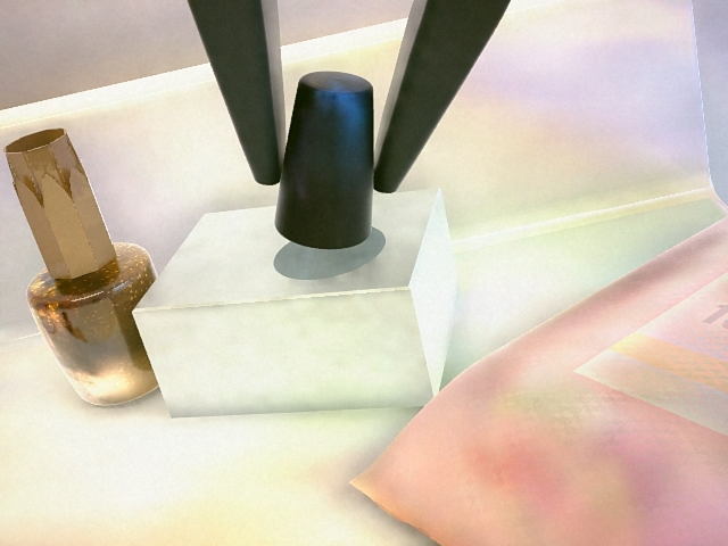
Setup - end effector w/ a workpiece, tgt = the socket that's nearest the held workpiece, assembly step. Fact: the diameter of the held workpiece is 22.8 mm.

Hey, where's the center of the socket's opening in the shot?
(329, 250)

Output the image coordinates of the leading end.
(322, 228)

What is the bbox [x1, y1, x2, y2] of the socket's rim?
[273, 224, 385, 279]

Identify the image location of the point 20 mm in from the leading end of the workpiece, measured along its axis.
(330, 148)

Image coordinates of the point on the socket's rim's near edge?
(335, 276)

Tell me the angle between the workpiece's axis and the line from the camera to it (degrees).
64°

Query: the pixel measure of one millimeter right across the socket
4.2

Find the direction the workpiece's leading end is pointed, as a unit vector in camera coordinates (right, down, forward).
[-0.10, 0.87, 0.48]

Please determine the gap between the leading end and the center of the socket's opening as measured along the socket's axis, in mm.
6 mm

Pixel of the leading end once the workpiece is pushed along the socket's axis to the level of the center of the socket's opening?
(328, 251)

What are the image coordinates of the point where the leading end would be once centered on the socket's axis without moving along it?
(323, 227)

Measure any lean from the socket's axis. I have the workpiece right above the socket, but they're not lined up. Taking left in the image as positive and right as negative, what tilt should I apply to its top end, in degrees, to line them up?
17°

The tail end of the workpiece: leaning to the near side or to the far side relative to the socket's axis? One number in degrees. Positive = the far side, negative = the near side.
-3

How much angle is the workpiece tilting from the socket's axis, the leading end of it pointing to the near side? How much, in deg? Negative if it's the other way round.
-3
